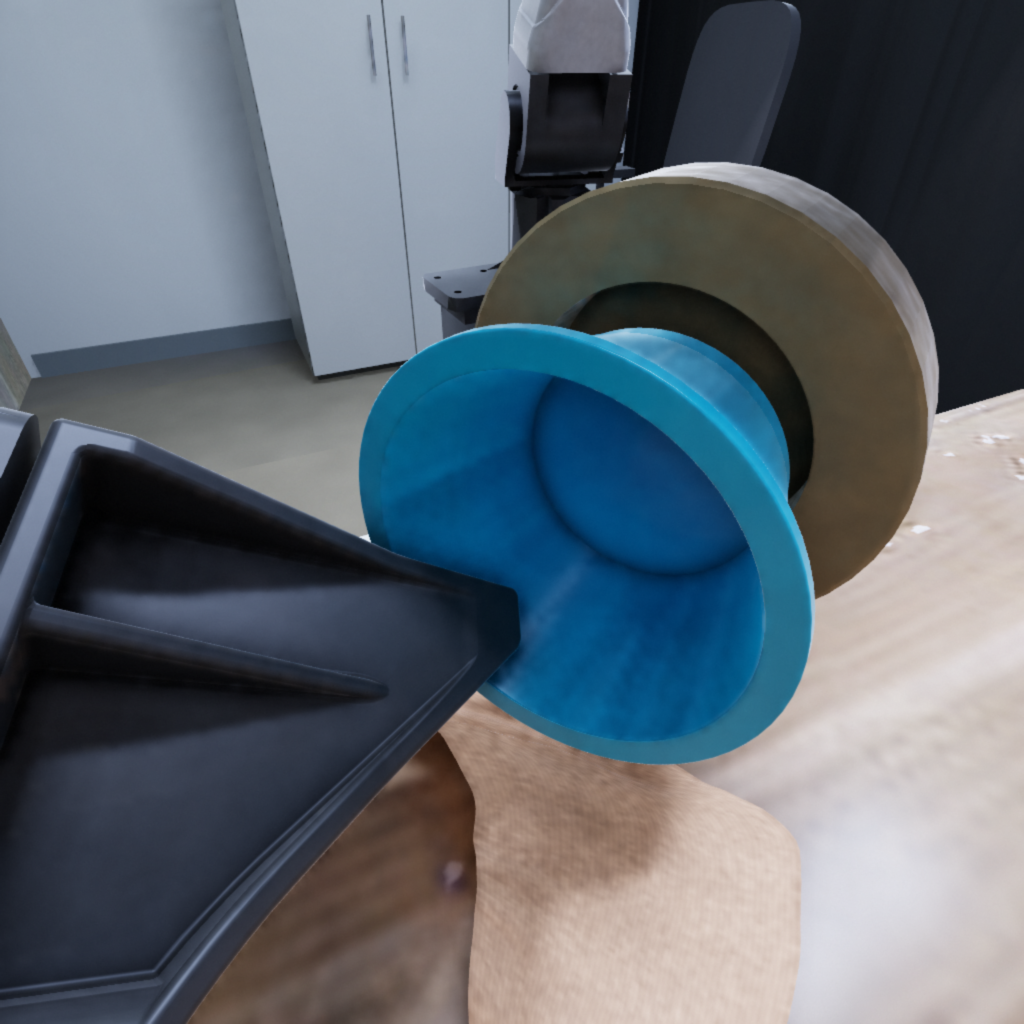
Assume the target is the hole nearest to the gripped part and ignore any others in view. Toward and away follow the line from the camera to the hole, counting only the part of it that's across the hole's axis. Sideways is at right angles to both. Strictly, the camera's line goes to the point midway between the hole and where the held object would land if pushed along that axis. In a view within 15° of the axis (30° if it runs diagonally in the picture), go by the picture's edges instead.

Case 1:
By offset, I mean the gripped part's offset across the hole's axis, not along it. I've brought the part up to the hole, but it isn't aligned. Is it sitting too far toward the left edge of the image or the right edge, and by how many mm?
The right edge, 2.9 mm
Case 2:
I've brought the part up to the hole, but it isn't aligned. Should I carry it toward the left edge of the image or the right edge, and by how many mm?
The left edge, 2.9 mm
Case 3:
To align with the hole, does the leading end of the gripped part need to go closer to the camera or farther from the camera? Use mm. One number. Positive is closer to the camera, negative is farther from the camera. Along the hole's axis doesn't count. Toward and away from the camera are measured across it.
+2.5
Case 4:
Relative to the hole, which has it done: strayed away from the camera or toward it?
away
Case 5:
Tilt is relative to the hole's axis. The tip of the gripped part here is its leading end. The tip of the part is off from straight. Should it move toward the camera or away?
toward
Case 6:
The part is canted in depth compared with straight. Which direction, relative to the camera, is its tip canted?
Away from the camera
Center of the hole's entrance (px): (650, 436)
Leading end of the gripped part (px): (645, 463)
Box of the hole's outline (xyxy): [526, 283, 813, 559]
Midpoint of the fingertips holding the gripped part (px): (504, 628)
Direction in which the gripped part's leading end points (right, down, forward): [0.53, -0.47, 0.70]
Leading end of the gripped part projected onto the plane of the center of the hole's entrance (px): (654, 453)
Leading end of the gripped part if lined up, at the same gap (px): (641, 445)
